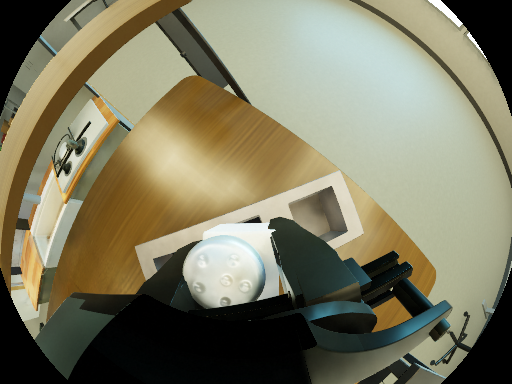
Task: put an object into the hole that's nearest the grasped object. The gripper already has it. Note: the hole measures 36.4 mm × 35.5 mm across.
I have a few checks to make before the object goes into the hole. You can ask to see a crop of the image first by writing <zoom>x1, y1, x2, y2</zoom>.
<zoom>180, 210, 300, 330</zoom>
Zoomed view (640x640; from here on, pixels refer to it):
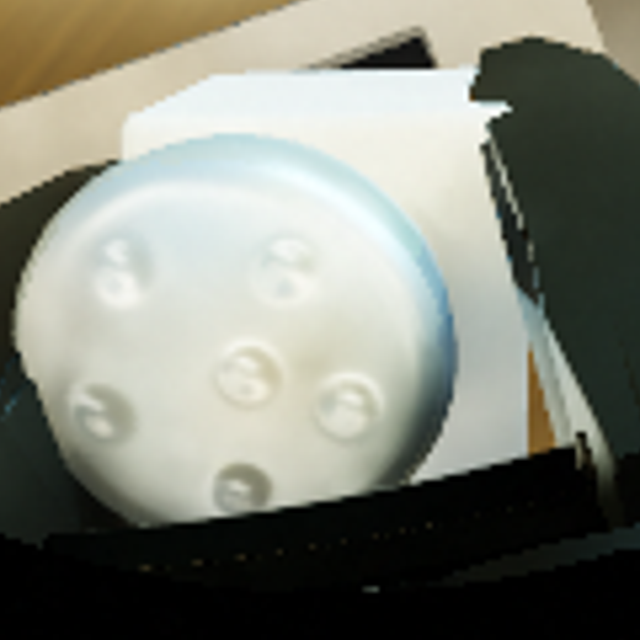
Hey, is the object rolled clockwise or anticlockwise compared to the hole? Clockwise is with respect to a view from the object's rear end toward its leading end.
Clockwise
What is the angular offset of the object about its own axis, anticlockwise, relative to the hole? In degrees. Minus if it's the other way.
-19
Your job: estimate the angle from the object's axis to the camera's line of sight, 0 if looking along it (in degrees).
9°
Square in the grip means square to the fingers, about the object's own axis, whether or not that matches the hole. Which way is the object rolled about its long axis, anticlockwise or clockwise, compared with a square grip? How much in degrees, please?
Clockwise, 13°
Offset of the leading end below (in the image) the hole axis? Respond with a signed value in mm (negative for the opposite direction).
0.6
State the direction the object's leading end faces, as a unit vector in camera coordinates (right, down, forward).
[0.00, 0.16, 0.99]
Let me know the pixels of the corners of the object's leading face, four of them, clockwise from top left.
(204, 74), (493, 67), (500, 341), (216, 345)
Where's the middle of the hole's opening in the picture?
(335, 206)
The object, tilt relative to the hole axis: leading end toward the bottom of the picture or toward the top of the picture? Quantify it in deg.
Up, 1°
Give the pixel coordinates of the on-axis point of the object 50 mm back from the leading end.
(318, 314)
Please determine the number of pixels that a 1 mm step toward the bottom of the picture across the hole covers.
7.9
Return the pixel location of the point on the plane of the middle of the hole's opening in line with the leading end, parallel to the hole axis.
(353, 210)
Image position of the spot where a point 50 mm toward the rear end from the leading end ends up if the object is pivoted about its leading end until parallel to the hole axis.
(307, 303)
